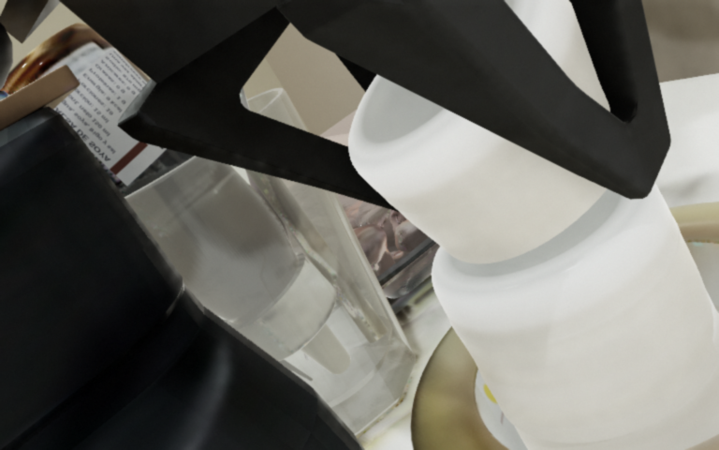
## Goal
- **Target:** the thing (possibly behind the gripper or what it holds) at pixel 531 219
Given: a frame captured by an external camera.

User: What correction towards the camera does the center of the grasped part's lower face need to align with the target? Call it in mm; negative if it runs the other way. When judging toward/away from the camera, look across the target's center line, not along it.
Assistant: +4.2

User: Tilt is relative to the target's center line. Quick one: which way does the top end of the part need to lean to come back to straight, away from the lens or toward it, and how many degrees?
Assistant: Away from the lens, 12°

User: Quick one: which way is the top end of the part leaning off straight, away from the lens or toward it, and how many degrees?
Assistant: Toward the lens, 12°

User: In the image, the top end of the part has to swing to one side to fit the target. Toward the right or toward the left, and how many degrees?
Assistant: Toward the right, 16°

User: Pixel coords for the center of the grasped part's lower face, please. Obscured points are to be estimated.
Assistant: (529, 160)

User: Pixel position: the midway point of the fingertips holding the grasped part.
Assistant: (539, 189)

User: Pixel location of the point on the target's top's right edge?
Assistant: (640, 167)

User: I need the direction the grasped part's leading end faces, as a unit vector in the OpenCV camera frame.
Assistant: [0.71, 0.57, 0.42]

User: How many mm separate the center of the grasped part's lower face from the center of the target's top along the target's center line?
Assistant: 11.1 mm

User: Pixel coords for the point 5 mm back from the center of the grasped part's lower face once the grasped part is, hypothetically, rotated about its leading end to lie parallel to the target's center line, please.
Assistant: (519, 140)

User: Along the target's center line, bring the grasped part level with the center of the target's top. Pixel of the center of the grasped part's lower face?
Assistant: (549, 202)
